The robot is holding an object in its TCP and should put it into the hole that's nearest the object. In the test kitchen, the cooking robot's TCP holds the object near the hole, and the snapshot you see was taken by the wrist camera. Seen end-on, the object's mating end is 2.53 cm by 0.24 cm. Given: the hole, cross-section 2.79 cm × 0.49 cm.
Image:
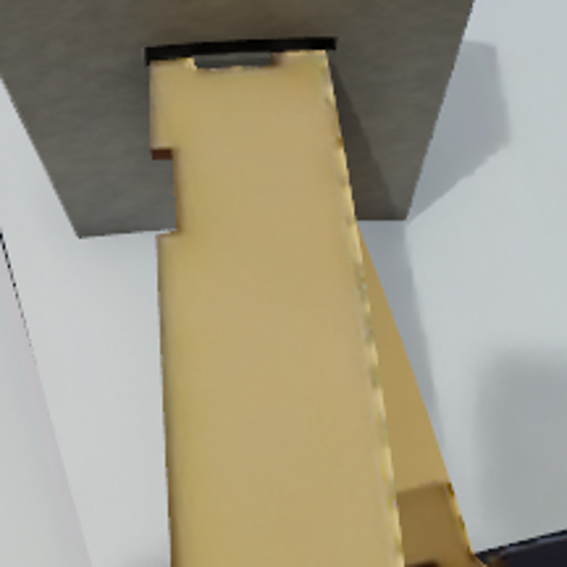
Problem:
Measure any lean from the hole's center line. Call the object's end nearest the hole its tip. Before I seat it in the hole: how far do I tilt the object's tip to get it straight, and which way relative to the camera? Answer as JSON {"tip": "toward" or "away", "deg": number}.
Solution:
{"tip": "toward", "deg": 12}

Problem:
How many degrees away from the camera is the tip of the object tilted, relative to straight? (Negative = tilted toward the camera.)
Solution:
12°

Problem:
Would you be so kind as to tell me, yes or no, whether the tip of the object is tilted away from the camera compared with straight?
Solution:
Yes
